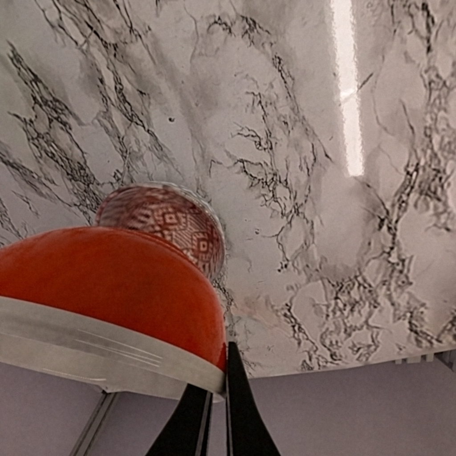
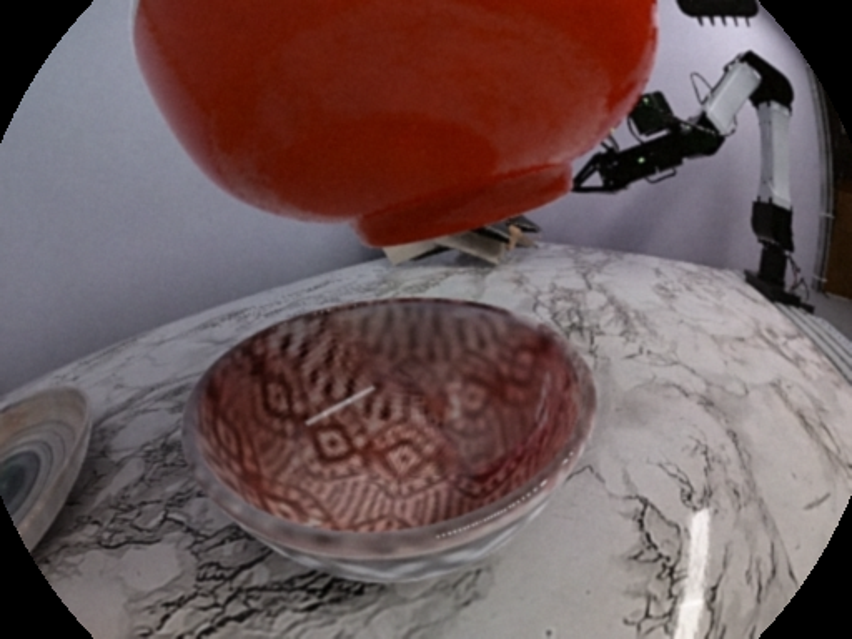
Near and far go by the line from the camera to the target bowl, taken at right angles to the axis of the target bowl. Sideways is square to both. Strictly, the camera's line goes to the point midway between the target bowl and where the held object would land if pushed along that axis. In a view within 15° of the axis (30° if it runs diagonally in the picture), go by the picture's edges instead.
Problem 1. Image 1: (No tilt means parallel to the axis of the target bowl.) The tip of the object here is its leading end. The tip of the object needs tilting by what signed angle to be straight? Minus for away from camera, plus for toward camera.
-15°
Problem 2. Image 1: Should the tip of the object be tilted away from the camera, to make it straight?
Yes
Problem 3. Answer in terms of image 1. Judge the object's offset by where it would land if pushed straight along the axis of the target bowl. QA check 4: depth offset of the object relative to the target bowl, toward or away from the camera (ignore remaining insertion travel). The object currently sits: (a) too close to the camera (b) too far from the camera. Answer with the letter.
a
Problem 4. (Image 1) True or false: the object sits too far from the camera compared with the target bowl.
False
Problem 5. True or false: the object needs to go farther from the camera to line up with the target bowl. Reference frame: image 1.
True
